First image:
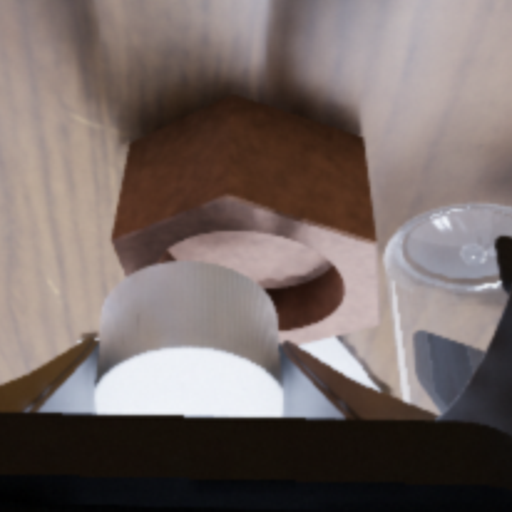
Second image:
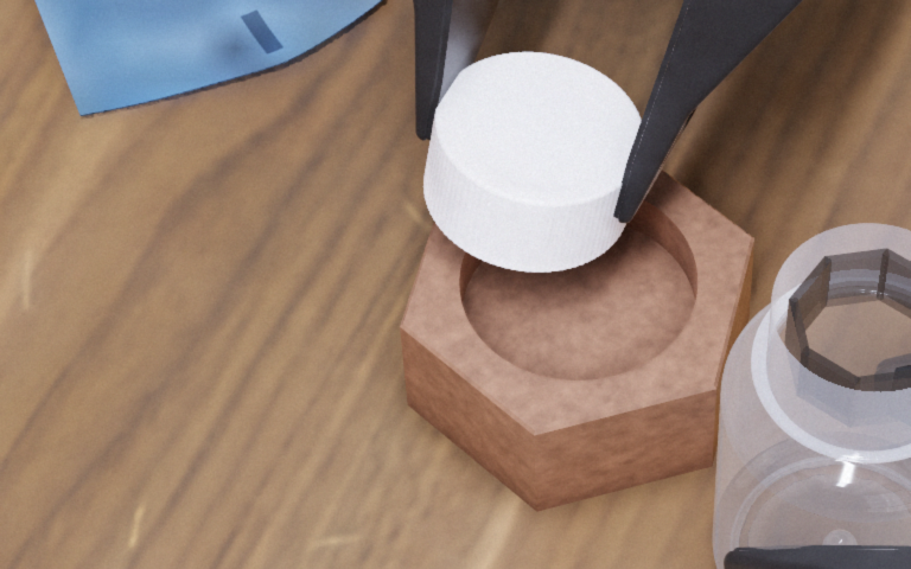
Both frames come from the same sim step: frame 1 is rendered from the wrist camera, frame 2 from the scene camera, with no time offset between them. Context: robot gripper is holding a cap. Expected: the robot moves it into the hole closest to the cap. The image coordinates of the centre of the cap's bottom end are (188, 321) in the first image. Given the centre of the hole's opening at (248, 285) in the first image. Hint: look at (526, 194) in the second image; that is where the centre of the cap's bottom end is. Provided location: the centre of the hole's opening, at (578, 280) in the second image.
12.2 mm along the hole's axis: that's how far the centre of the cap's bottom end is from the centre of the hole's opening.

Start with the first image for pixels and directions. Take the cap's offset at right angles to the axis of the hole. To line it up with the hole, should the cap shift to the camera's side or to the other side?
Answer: the other side

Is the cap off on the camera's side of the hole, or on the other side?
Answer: the camera's side

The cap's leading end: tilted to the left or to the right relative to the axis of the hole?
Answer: left

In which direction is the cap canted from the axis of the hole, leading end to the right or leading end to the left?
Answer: left

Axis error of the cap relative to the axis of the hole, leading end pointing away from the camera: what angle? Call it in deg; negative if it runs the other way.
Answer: 10
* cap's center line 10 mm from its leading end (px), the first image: (188, 369)
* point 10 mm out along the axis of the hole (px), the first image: (247, 331)
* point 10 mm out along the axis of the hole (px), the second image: (577, 248)
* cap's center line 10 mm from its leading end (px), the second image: (534, 156)
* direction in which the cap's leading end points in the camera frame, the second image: [-0.12, 0.65, 0.75]
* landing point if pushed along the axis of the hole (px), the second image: (527, 234)
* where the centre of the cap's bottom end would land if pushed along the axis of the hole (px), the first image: (193, 265)
